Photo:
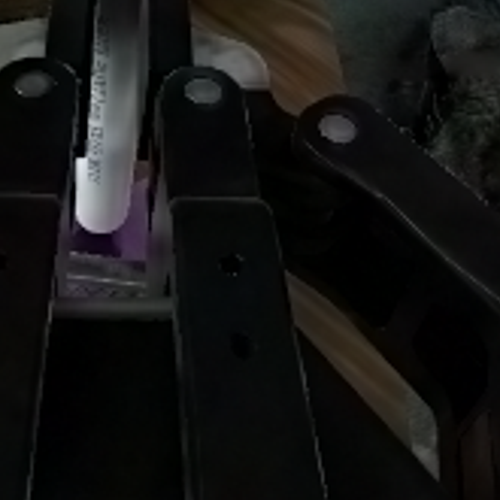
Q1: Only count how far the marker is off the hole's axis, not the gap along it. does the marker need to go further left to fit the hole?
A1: yes
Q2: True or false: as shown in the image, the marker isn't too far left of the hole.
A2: True
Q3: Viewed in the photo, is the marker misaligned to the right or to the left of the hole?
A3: Right
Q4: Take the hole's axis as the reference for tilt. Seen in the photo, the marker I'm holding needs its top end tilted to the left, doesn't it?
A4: Yes
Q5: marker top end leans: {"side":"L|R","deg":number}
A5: {"side":"R","deg":3}
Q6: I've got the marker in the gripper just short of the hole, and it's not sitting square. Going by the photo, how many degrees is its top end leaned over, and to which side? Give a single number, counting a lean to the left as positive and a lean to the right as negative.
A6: -3°
